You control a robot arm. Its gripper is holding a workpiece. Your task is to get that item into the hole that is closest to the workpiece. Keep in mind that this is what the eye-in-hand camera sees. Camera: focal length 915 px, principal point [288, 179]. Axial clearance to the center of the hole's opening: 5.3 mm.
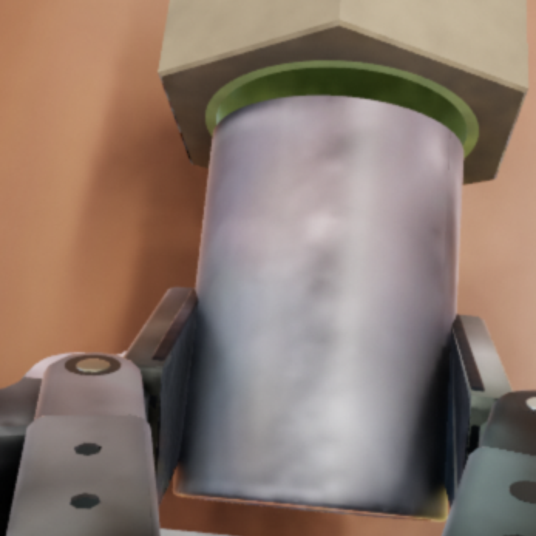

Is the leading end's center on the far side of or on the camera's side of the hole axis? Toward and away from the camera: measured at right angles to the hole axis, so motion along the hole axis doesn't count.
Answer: camera's side
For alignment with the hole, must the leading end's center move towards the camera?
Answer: no
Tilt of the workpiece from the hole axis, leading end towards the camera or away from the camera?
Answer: towards
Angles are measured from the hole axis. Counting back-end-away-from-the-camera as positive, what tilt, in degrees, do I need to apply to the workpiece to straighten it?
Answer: -3 degrees
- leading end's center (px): [337, 149]
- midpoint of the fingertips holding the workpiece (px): [321, 358]
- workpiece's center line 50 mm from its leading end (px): [314, 435]
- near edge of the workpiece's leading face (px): [340, 95]
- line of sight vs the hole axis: 63 degrees
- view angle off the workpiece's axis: 67 degrees
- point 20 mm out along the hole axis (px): [333, 232]
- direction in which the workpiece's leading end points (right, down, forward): [0.09, -0.93, 0.35]
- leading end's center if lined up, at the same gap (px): [338, 158]
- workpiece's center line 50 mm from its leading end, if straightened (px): [317, 433]
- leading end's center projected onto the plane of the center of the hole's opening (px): [338, 123]
